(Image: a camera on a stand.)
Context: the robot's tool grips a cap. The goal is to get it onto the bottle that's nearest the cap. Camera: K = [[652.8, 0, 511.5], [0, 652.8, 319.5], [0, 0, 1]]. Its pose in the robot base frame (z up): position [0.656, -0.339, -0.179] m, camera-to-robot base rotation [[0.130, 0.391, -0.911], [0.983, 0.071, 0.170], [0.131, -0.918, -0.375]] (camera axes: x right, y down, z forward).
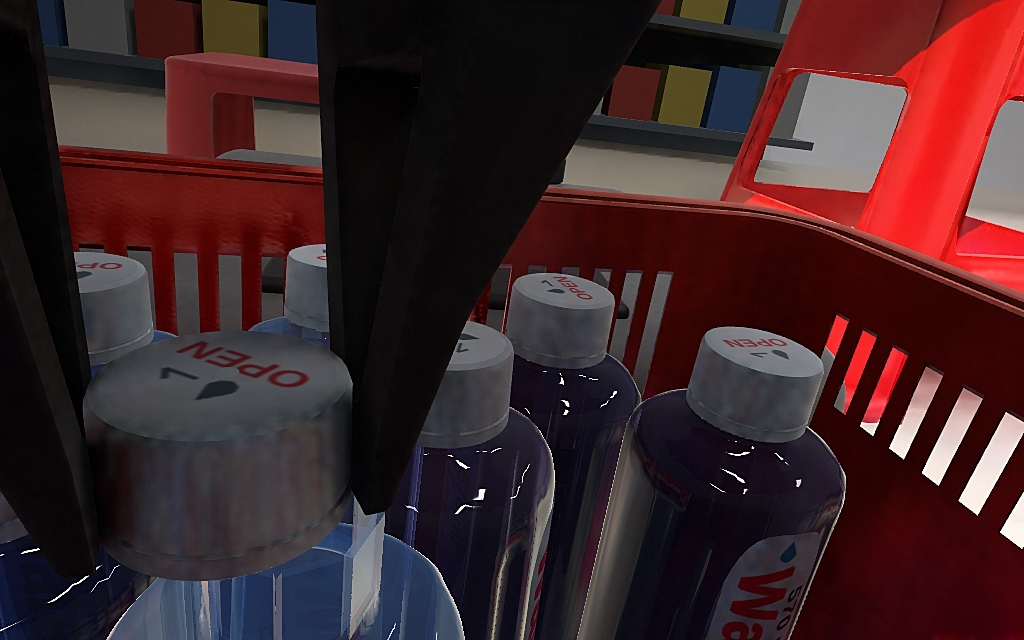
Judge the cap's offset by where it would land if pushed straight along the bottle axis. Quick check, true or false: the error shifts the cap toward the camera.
True
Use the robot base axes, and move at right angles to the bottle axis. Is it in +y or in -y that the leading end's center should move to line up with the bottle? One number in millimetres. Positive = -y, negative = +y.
-7.6
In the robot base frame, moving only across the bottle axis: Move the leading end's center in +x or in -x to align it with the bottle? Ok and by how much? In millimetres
-x, 3.5 mm
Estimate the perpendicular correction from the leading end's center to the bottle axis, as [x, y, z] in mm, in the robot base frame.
[-3.5, 7.6, 0.0]
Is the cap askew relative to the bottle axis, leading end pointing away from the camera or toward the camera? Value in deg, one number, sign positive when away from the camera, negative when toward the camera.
-1
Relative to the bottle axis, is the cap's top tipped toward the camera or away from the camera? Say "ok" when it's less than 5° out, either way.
ok
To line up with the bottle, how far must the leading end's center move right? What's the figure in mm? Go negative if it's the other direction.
+8.1
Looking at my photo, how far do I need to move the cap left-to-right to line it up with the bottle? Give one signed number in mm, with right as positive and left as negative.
+8.1 mm
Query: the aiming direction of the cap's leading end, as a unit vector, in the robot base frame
[0.02, 0.01, -1.00]
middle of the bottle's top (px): (293, 510)
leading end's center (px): (232, 498)
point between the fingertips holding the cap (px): (237, 519)
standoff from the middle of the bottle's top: 4.7 mm
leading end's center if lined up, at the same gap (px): (293, 484)
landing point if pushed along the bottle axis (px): (233, 525)
